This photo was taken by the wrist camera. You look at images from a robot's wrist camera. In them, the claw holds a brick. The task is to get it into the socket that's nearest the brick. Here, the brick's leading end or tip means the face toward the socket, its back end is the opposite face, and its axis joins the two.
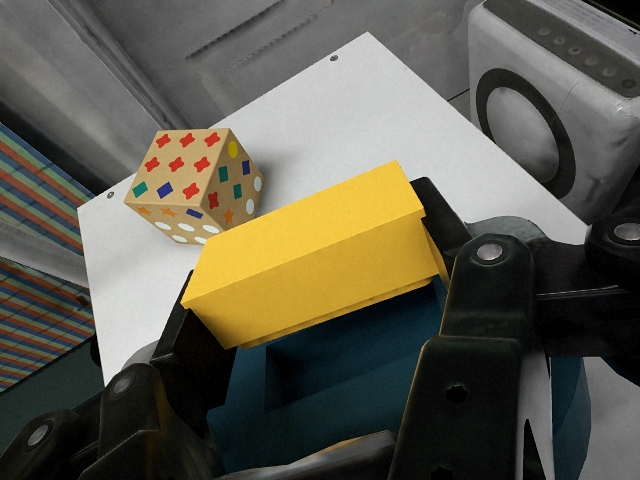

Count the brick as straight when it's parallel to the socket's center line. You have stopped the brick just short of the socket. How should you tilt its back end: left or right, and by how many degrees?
Right, 4°
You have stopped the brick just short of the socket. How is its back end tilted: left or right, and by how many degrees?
Left, 4°
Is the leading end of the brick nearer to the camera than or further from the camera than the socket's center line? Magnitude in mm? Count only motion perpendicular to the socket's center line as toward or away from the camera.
Nearer, 2 mm
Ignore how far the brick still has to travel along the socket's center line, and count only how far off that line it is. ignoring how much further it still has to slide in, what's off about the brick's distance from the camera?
it's too close
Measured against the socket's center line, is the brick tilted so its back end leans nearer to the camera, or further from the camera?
Nearer
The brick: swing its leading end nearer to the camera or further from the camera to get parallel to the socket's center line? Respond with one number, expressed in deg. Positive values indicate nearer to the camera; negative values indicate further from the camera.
7
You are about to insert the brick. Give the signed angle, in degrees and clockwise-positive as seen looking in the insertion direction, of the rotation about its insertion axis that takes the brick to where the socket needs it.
-8°
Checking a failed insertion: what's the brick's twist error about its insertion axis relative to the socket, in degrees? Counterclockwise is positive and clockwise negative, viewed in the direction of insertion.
-8°
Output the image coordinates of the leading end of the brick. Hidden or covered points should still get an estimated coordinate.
(330, 289)
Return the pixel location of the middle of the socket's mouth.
(356, 338)
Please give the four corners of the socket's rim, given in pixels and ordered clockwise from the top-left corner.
(266, 346), (430, 278), (473, 329), (264, 414)
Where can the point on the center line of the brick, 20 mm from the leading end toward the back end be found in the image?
(301, 237)
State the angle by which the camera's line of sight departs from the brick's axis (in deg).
54 degrees
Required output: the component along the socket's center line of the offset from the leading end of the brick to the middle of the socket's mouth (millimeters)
22 mm
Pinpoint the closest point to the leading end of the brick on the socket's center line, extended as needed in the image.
(332, 284)
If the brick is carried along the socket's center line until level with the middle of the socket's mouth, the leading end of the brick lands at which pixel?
(355, 344)
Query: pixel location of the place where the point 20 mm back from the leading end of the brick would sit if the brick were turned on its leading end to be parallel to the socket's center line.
(304, 232)
